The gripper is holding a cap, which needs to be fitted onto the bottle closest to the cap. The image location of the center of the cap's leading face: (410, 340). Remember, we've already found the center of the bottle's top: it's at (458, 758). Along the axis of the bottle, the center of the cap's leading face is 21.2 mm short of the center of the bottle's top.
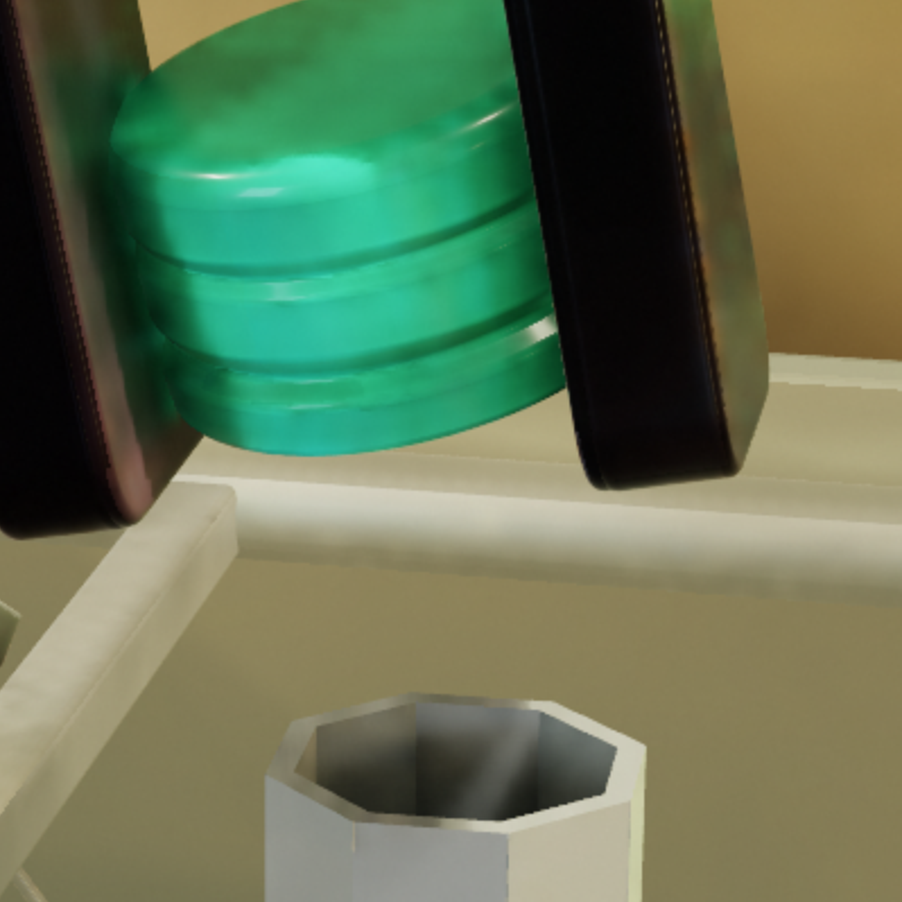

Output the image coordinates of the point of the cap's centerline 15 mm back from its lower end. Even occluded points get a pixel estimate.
(343, 75)
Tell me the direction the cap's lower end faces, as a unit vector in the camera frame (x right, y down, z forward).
[0.25, 0.87, 0.42]
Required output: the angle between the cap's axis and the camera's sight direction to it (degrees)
66°
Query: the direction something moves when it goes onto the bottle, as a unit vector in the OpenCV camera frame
[0.01, 0.95, 0.30]
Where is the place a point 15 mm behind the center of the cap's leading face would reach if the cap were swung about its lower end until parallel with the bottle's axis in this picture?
(414, 54)
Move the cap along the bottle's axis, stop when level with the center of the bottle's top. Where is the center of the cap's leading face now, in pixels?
(406, 726)
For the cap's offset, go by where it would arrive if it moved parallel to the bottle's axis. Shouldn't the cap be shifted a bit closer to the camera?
Yes
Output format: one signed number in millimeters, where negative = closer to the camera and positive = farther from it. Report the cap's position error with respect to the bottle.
4.6
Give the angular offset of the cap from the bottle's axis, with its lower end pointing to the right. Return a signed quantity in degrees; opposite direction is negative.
+14
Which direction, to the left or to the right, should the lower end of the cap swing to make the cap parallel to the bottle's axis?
left
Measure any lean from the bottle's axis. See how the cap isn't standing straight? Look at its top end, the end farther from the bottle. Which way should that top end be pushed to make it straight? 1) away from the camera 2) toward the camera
1
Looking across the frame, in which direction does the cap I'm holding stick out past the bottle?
To the left.
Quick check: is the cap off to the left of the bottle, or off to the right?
It's off to the left.
